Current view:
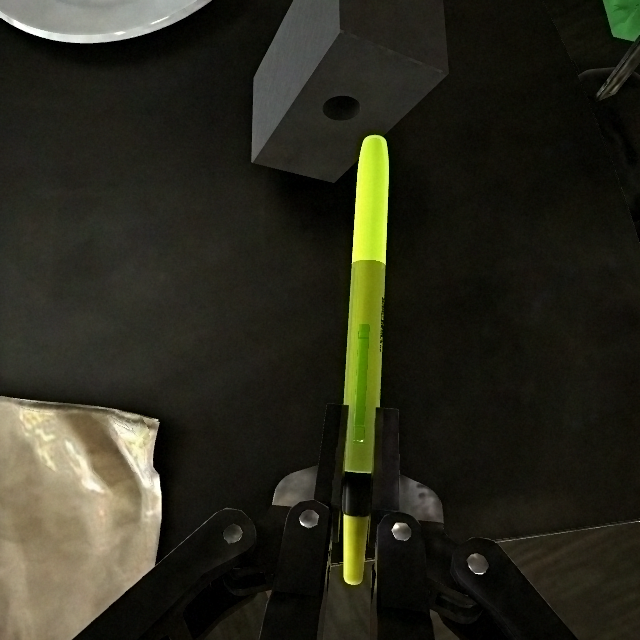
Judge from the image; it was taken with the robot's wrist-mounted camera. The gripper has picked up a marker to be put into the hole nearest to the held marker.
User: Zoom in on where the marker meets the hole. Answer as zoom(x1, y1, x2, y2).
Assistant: zoom(310, 60, 480, 230)
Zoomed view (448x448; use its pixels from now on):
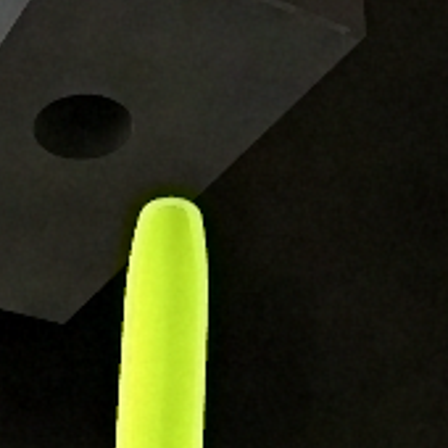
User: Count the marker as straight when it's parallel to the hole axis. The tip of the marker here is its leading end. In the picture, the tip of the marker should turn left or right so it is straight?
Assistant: left
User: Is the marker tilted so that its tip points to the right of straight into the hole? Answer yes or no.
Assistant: yes
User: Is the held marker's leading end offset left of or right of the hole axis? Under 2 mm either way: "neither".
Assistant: Right
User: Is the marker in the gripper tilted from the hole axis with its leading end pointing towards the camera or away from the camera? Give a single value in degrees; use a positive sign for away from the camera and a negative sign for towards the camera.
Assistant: -1
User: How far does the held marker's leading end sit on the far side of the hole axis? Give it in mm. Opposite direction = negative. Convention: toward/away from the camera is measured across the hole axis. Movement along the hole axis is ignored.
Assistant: 7
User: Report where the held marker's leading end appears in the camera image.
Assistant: (170, 211)
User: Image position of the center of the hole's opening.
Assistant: (83, 128)
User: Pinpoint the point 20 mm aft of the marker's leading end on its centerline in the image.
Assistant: (164, 335)
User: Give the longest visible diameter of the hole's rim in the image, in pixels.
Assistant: 100
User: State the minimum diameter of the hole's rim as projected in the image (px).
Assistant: 65
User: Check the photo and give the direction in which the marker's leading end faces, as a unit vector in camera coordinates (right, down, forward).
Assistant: [0.07, -0.98, 0.20]
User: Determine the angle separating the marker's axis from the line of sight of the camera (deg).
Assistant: 58
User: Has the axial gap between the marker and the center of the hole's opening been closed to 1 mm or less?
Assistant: No
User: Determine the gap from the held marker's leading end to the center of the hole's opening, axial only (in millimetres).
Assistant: 10
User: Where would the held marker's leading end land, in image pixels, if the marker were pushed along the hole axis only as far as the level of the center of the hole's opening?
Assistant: (168, 151)
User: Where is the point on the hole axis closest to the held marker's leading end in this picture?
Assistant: (84, 189)
